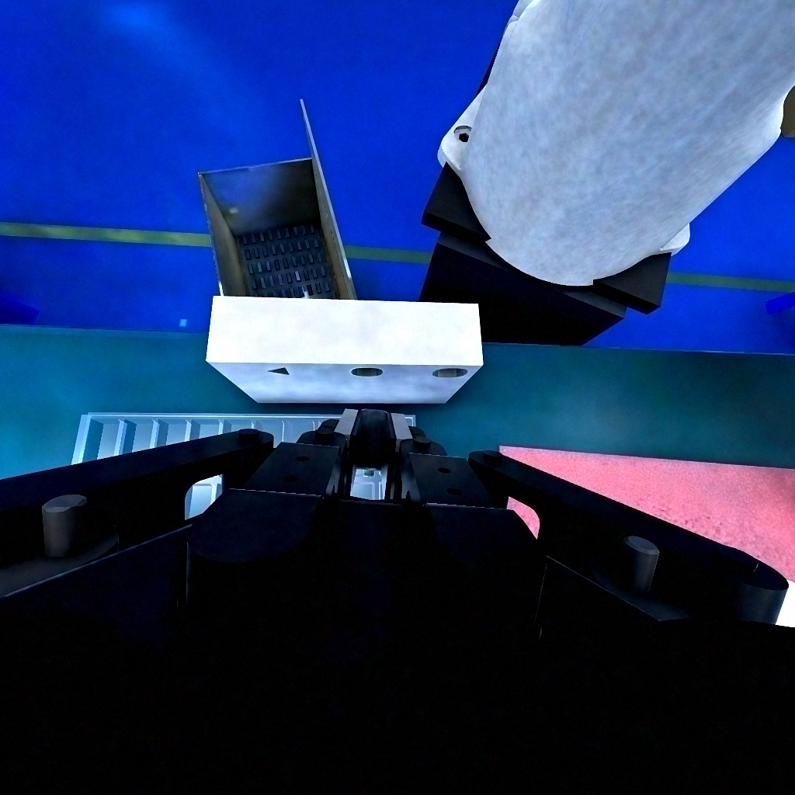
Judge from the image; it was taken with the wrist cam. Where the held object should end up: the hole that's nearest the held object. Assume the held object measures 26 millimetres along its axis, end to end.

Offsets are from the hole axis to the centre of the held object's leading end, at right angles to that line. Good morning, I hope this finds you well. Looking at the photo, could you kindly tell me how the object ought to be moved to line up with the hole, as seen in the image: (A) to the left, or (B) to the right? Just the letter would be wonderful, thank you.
A
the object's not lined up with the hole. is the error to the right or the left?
to the right
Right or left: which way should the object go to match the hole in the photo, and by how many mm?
Left, 2.9 mm
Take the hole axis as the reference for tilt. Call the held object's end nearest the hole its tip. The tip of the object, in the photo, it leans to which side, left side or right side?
right
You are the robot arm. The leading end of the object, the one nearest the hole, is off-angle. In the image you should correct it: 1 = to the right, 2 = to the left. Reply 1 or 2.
2
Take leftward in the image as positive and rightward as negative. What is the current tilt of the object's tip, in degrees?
-6°
